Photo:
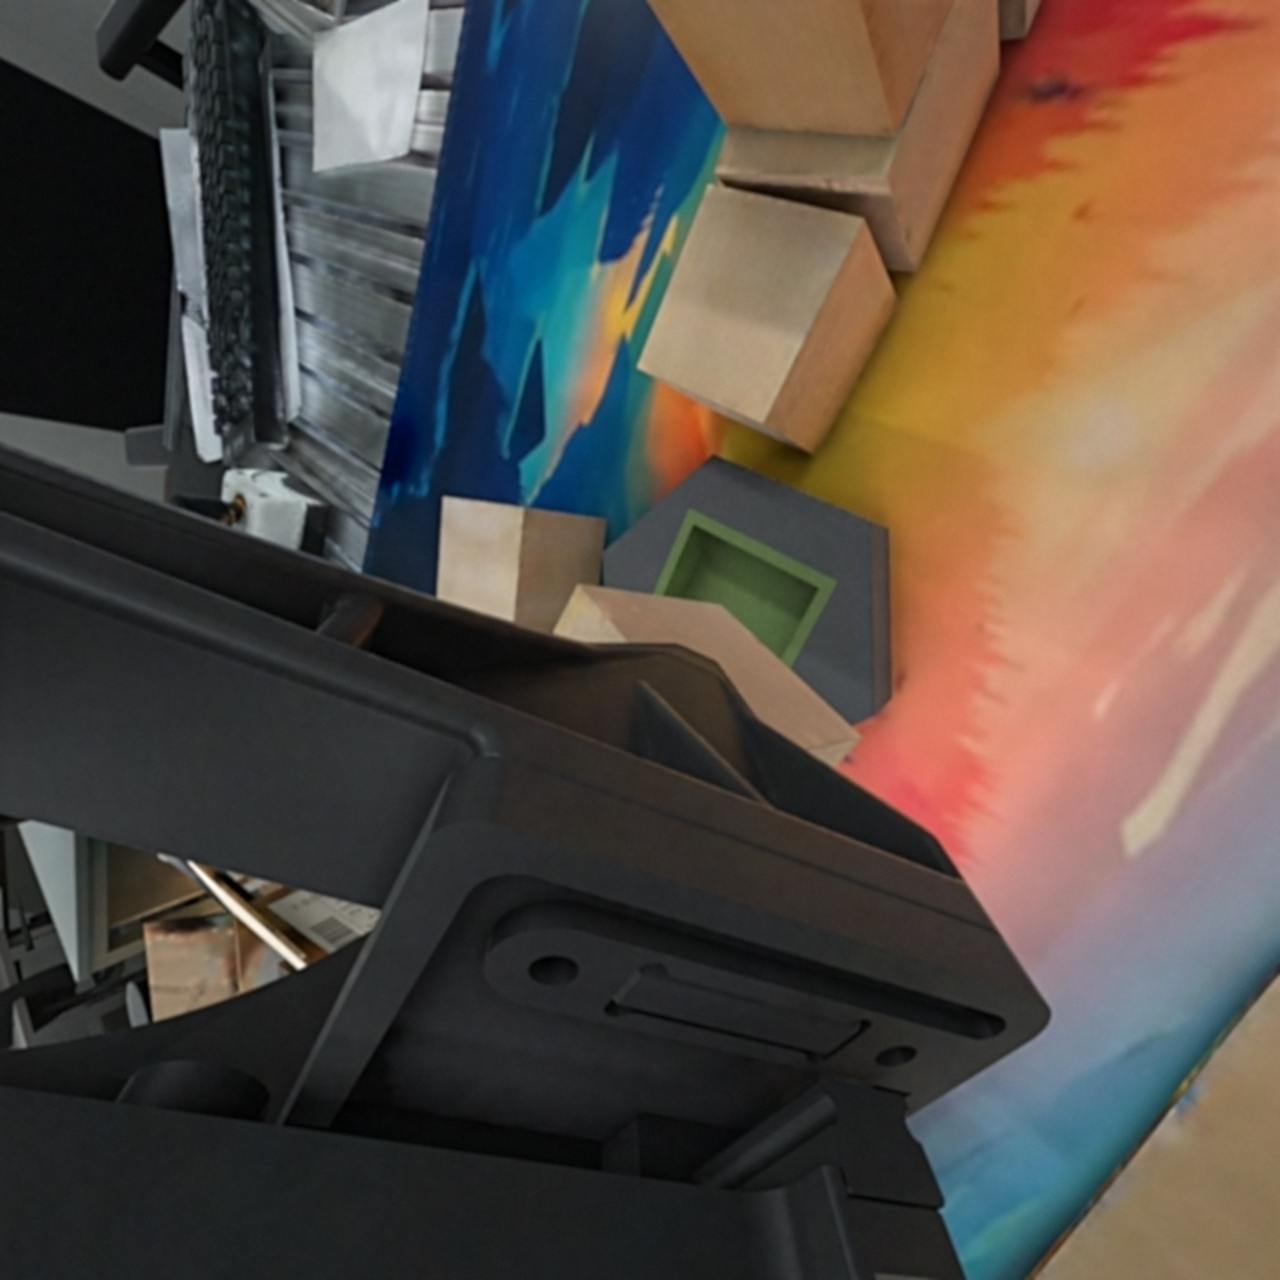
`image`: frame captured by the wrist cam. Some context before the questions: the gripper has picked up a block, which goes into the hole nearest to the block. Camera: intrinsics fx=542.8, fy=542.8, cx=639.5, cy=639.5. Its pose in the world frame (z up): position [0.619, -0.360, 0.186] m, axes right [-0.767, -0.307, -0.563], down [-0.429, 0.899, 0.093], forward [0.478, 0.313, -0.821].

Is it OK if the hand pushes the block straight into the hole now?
Not yet. Tilt the block's tail end 10 degrees toward the bottom of the picture and 7 degrees toward the viewer, pivoting on its leading end. Roll it 9 degrees anticlockwise, as seen from its tail end. Move the block 39 mm toward the top of the picture and 15 mm away from the viewer. Then guide it straight in.
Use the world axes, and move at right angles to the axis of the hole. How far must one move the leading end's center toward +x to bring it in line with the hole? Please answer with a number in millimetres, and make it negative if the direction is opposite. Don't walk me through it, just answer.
+38
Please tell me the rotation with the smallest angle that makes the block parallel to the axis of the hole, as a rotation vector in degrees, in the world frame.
[-3, -12, 0]
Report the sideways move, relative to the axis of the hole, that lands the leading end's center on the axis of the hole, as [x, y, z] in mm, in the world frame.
[37.7, -18.0, 0.0]
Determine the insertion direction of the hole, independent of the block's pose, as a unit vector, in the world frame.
[0.00, 0.00, -1.00]
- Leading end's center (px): (727, 739)
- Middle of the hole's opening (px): (719, 623)
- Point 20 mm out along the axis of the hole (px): (695, 626)
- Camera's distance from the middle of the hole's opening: 22.2 cm
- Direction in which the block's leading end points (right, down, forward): [0.69, 0.04, 0.72]
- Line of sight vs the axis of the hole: 26 degrees
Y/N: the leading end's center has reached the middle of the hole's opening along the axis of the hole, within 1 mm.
No
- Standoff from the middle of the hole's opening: 51 mm
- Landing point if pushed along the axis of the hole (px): (785, 706)
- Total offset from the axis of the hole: 42 mm
